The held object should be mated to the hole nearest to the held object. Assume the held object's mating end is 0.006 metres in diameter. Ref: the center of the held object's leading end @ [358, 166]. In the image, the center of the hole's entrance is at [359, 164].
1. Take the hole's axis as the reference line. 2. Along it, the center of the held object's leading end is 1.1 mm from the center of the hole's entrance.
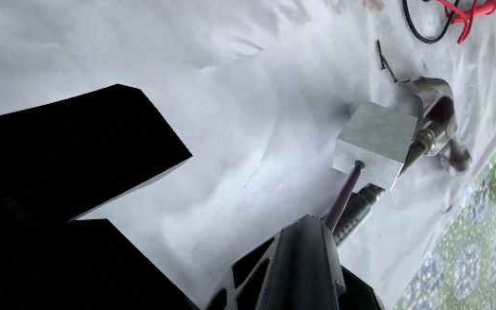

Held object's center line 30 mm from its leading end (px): [336, 208]
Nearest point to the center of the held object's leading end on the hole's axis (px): [358, 165]
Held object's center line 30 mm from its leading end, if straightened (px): [337, 206]
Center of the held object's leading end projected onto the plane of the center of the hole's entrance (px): [359, 164]
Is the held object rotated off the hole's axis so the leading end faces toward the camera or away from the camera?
Toward
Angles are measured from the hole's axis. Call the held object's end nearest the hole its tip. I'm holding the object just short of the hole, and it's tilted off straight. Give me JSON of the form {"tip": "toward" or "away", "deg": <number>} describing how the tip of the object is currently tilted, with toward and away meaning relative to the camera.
{"tip": "toward", "deg": 3}
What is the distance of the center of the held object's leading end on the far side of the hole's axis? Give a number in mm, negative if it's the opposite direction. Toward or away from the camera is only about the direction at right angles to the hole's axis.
0.2
